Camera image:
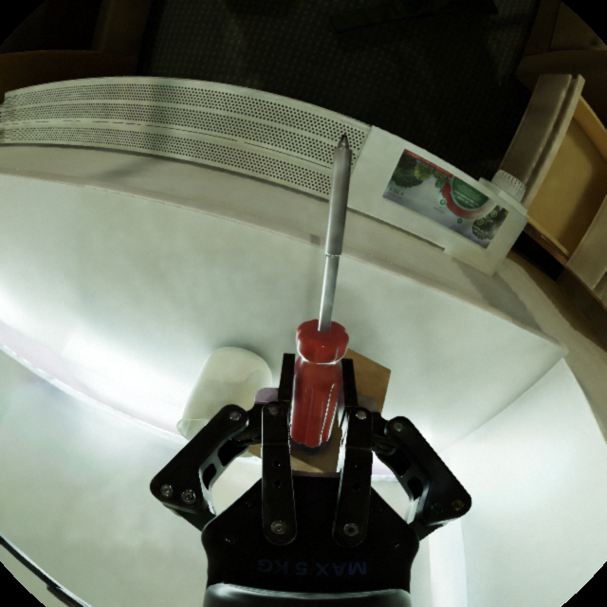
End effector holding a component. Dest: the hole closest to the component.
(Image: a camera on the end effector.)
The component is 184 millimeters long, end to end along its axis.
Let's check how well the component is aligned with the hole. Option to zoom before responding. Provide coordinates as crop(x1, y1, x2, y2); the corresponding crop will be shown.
crop(260, 310, 470, 520)
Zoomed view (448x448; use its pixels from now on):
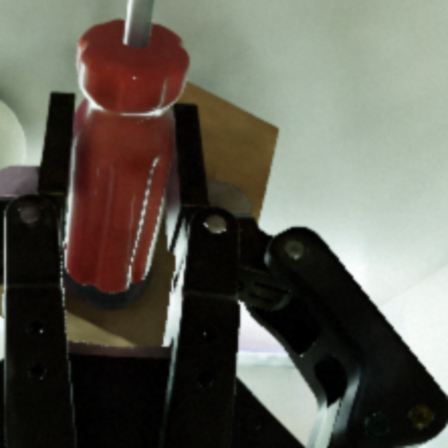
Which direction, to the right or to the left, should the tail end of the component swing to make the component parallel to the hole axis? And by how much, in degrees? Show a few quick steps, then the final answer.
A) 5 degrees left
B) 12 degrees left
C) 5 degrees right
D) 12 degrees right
Leading end at x=106, y=262
50 mm back along its center line: x=121, y=154
If it were straight, that would be at x=164, y=191
The difference has a component of 36.9 px to the left
At about 3.42 px/mm, that's 36.9 / 3.42 = 10.8 mm
Its tail end leans asin(10.8 / 50) = 12° that way, so its leading end points to the right
Final answer: D
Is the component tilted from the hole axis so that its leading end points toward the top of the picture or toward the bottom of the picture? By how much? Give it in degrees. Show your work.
Leading end at x=106, y=262
50 mm back along its center line: x=121, y=154
If it were straight, that would be at x=164, y=191
The difference has a component of 36.0 px toward the top of the picture
At about 3.03 px/mm, that's 36.0 / 3.03 = 11.9 mm
Its tail end leans asin(11.9 / 50) = 14° that way, so its leading end points toward the bottom of the picture
Final answer: 14 degrees down
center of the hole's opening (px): x=103, y=261
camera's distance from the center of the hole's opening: 20.7 cm
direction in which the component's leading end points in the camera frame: [-0.07, 0.90, 0.43]
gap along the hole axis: 4.0 mm
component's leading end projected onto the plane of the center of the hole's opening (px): x=102, y=266
